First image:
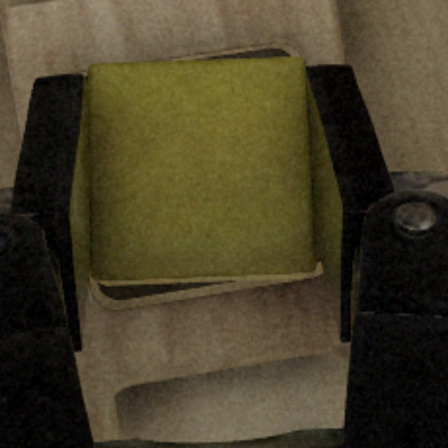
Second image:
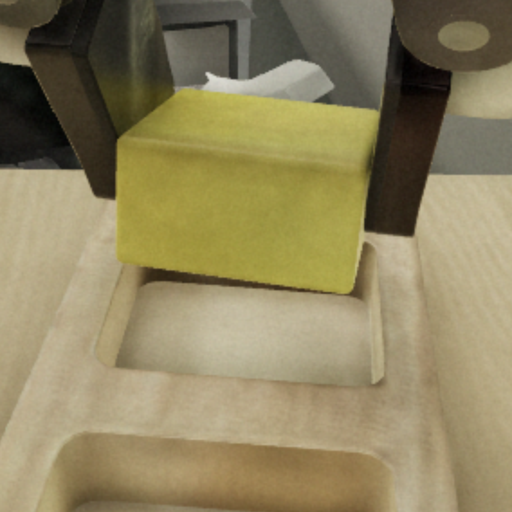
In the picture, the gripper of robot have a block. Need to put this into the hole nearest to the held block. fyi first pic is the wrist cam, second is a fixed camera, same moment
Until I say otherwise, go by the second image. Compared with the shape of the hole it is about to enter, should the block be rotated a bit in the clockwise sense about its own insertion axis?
No

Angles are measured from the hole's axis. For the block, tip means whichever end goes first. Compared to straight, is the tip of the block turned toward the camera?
Yes
